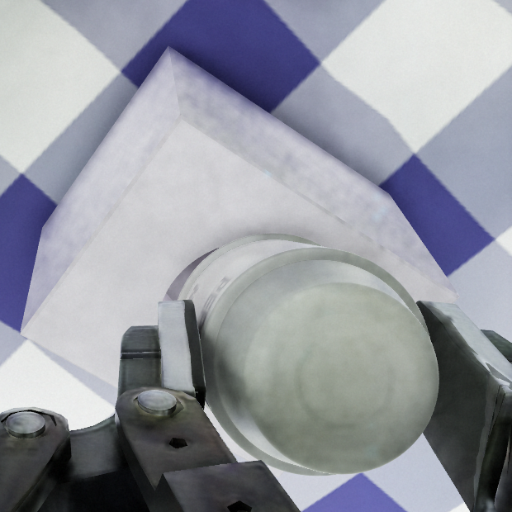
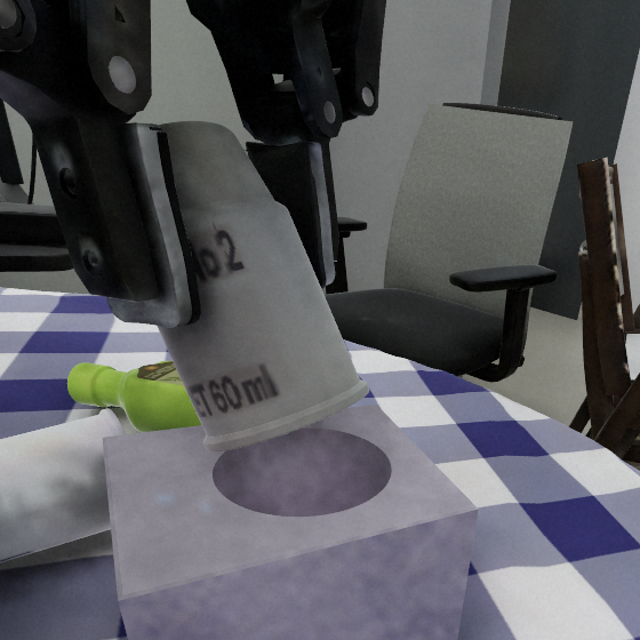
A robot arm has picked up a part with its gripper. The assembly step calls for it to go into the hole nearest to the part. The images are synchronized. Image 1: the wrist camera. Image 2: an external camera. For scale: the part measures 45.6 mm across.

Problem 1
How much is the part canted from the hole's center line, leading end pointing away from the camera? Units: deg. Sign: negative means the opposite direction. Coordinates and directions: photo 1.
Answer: 26

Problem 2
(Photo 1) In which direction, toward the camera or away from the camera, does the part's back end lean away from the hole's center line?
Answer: Toward

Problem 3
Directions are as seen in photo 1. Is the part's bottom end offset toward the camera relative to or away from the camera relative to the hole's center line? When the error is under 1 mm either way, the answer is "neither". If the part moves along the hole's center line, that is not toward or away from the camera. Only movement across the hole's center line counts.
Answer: Toward

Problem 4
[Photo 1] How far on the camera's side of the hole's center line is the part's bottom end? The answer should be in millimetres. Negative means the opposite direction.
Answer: 5.5

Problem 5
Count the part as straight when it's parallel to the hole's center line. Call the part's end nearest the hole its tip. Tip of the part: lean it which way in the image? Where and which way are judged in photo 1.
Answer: Right

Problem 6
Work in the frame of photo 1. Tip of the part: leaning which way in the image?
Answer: Left
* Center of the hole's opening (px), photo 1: (253, 325)
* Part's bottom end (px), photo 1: (271, 332)
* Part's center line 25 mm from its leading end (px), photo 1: (290, 344)
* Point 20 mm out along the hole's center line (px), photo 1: (265, 373)
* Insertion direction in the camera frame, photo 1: [0.04, -0.45, 0.89]
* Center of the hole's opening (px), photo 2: (306, 466)
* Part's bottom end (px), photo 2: (291, 417)
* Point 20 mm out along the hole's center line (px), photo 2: (304, 401)
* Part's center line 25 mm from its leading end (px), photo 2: (252, 329)
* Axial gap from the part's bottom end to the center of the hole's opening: 12.6 mm
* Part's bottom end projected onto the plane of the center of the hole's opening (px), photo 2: (292, 457)
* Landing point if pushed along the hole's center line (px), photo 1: (263, 304)

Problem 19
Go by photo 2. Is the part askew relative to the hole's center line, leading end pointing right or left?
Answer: Right
